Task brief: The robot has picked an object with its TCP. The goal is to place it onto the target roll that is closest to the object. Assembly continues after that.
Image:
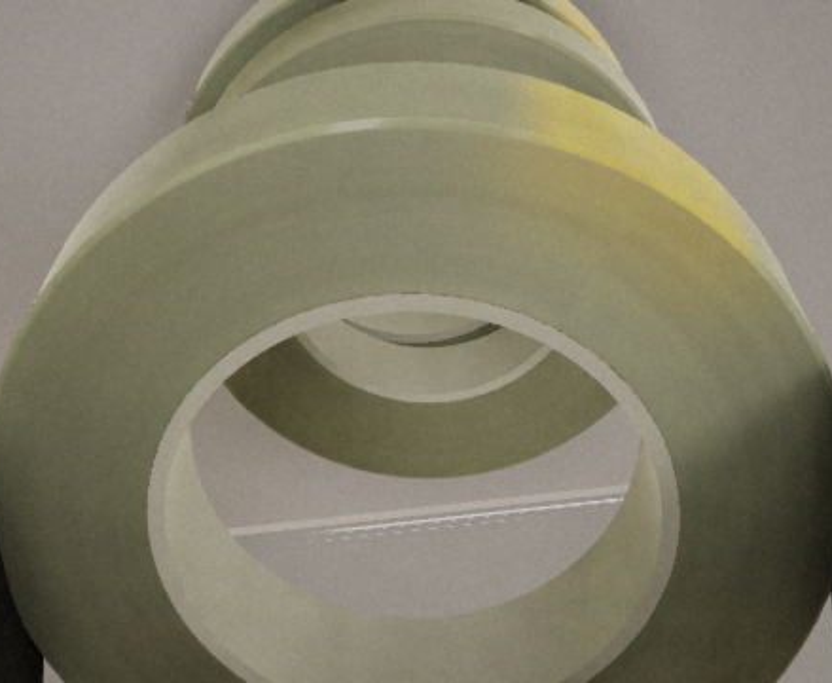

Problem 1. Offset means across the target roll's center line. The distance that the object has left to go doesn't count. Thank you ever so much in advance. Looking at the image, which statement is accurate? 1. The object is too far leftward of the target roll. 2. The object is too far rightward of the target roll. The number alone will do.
1
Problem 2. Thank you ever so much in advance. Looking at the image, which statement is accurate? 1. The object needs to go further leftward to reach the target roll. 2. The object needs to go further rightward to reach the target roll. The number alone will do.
2
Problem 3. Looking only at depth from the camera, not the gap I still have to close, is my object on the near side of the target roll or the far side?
It's on the near side.
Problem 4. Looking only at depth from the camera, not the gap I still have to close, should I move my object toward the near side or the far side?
Toward the far side.
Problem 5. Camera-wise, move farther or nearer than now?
Farther
